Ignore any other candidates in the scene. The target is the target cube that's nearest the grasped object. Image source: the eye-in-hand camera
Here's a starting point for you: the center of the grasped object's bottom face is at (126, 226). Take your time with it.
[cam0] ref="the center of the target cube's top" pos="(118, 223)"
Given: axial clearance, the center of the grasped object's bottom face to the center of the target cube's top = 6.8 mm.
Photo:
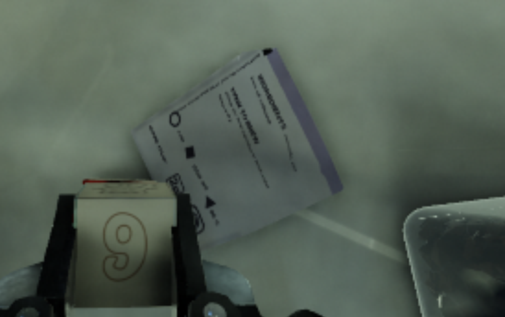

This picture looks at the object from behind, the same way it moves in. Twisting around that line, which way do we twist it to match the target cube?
Clockwise.
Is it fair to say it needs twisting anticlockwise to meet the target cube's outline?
No
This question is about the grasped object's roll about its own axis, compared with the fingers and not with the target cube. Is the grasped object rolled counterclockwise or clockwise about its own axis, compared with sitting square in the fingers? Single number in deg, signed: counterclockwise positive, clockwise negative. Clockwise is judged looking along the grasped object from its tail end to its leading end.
-0.4
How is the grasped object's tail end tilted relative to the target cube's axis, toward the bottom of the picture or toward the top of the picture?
down
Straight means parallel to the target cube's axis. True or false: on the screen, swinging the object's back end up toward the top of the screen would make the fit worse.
False
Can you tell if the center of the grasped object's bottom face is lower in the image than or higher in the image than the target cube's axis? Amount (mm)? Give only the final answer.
0.3 mm lower
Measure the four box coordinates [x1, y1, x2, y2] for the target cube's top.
[75, 179, 159, 269]
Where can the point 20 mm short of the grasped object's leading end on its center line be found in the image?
(125, 241)
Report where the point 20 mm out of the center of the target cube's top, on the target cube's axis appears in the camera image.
(115, 230)
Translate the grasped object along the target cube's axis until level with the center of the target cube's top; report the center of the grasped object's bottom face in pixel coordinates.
(126, 223)
